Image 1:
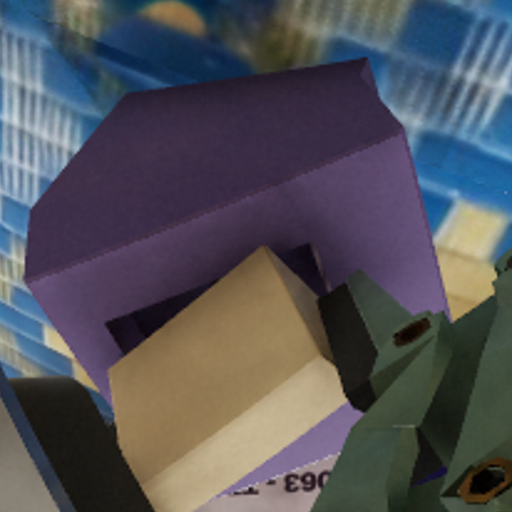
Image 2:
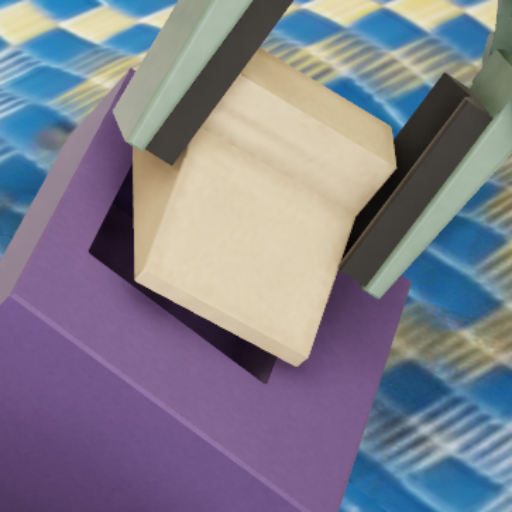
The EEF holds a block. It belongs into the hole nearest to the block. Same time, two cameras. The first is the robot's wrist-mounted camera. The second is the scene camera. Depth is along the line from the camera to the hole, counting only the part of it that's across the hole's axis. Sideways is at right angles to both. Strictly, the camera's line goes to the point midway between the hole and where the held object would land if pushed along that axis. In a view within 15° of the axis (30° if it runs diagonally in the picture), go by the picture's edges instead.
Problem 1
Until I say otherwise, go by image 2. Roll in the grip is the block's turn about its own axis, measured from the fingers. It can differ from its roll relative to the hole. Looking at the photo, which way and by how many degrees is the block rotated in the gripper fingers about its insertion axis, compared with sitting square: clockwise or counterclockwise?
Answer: counterclockwise, 7°

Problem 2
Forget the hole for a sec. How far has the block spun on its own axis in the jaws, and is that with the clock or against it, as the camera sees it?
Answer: 7 degrees against the clock

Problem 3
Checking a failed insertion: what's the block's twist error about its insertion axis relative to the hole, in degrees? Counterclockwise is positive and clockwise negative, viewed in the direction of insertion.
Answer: 19°

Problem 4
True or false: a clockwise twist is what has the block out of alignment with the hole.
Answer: False

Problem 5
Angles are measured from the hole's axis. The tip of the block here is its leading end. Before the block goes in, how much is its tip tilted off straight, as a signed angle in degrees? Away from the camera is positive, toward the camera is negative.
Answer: -3°

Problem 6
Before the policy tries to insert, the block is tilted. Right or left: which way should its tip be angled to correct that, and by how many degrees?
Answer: Right, 3 degrees

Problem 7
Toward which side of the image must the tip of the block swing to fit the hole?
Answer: Right

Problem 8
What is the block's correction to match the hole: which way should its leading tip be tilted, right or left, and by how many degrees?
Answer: Right, 3 degrees
